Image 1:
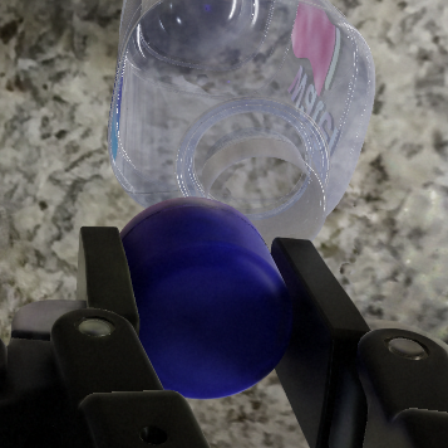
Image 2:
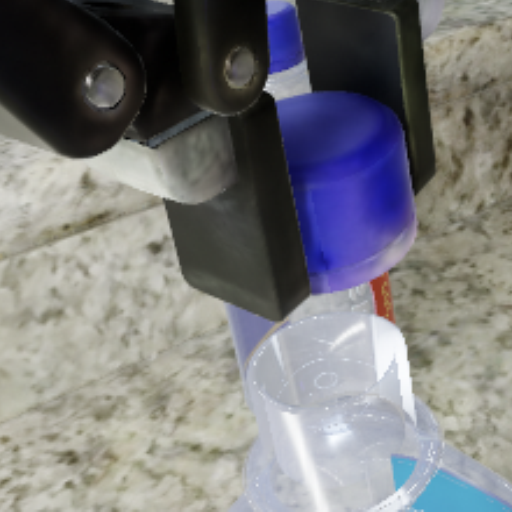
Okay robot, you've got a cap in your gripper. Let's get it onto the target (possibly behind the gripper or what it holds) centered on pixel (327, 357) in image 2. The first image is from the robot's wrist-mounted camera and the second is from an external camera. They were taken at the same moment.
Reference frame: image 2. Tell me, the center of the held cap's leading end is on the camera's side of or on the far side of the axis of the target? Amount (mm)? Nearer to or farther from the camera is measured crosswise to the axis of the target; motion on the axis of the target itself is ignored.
far side, 16.6 mm
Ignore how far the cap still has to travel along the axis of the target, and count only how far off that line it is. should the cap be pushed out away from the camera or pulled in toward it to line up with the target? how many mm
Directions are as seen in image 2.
pulled in toward the camera, 16.6 mm
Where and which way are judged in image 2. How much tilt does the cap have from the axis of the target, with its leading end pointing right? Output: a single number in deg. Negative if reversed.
+1
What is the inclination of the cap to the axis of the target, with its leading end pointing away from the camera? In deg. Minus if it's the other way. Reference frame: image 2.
+6
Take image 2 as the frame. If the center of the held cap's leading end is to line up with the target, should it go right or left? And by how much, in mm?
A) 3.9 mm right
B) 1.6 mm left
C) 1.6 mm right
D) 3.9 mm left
D
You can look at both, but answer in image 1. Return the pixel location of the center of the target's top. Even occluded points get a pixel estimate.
(262, 206)
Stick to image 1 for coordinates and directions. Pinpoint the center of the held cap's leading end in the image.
(187, 270)
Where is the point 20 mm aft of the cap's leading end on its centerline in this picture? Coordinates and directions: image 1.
(205, 324)
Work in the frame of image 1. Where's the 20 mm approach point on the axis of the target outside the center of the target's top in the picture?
(276, 256)
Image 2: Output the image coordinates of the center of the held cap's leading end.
(328, 235)
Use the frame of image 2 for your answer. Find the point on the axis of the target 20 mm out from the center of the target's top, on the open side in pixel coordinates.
(306, 250)
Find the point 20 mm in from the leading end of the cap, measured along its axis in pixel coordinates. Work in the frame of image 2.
(309, 136)
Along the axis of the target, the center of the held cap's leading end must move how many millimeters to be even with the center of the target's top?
12.3 mm
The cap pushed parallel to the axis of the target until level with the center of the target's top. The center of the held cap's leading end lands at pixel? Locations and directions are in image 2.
(339, 295)
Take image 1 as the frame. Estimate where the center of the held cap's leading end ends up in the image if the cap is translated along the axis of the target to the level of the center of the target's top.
(184, 239)
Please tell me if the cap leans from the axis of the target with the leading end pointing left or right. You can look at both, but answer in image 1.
left
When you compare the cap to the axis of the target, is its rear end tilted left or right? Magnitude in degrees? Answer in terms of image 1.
right, 6°
